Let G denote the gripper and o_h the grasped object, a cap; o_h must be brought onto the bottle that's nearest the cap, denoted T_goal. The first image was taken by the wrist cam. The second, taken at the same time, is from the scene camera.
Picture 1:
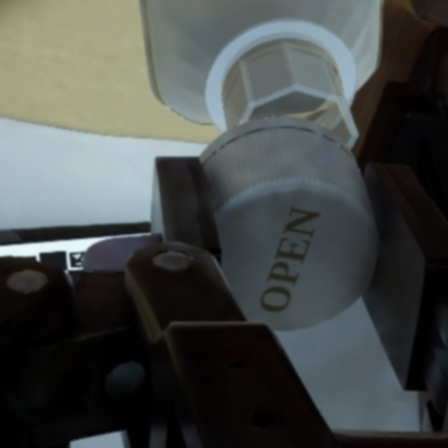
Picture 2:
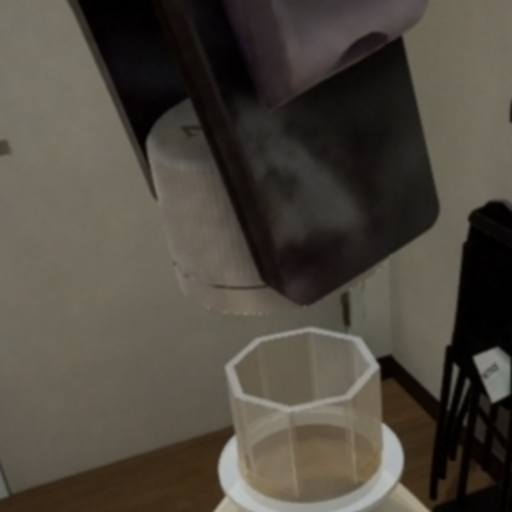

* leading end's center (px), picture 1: x=272, y=194
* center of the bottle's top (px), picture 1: x=294, y=139
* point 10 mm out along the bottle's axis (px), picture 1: x=302, y=168
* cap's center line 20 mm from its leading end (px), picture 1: x=288, y=256
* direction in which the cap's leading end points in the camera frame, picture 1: [0.01, -0.50, 0.86]
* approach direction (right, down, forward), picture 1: [0.00, -0.60, 0.80]
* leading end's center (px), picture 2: x=285, y=252
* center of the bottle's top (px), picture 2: x=299, y=366
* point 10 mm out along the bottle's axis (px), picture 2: x=294, y=313
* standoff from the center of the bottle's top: 25.1 mm
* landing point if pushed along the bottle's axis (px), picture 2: x=301, y=399
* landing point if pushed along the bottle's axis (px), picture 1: x=255, y=118

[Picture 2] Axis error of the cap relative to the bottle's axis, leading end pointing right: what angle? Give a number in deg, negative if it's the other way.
+6

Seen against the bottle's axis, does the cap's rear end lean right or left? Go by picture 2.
left

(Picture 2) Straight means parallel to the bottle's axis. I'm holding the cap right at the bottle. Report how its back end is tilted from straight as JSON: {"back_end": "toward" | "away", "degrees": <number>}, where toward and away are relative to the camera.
{"back_end": "toward", "degrees": 4}

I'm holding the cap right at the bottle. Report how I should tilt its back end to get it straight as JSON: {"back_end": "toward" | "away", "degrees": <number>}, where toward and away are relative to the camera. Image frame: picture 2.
{"back_end": "away", "degrees": 4}

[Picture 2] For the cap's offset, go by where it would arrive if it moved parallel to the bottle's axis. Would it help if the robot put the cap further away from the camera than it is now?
Yes

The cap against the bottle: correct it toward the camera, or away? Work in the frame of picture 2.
away

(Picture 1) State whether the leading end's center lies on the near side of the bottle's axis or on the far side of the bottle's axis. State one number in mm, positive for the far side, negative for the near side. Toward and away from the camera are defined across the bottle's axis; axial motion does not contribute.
-7.1

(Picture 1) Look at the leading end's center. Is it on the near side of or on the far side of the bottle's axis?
near side
